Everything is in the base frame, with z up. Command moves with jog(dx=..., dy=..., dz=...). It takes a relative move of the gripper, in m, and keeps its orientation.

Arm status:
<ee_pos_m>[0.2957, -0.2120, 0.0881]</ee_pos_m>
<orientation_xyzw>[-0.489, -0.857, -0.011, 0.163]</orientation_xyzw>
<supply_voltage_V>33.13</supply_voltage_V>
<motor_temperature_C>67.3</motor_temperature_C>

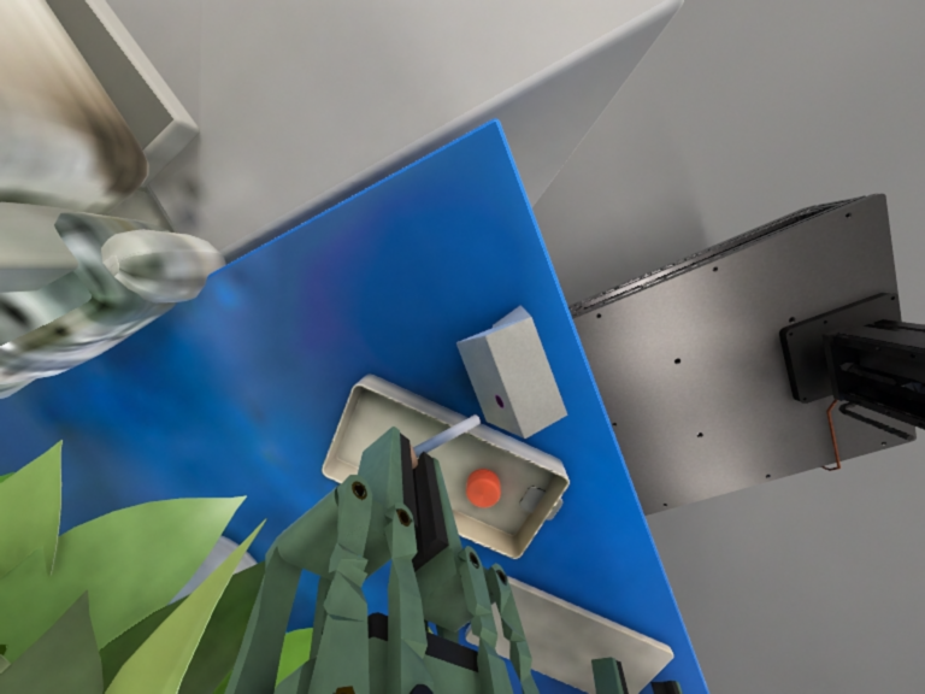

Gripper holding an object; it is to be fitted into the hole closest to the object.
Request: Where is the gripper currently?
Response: [0.2957, -0.2120, 0.0881]
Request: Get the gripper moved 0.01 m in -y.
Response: jog(dx=0.0000, dy=-0.0100, dz=0.0000)
